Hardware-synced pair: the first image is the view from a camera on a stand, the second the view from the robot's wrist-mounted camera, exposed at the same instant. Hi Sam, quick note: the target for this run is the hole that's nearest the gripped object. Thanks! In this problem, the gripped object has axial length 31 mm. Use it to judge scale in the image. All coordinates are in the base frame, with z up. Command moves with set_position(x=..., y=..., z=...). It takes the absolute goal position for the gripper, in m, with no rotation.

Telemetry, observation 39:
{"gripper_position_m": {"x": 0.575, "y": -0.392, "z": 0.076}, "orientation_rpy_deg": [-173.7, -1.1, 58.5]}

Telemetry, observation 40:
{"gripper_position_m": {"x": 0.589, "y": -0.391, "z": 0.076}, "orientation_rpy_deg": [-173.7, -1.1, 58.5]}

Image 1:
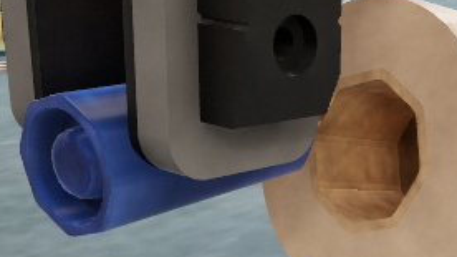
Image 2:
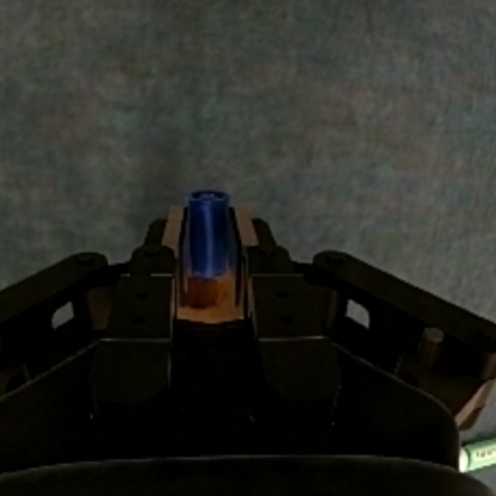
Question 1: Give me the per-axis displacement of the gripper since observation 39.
{"x": 0.014, "y": 0.001, "z": 0.000}

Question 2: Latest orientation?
[-173.7, -1.1, 58.5]
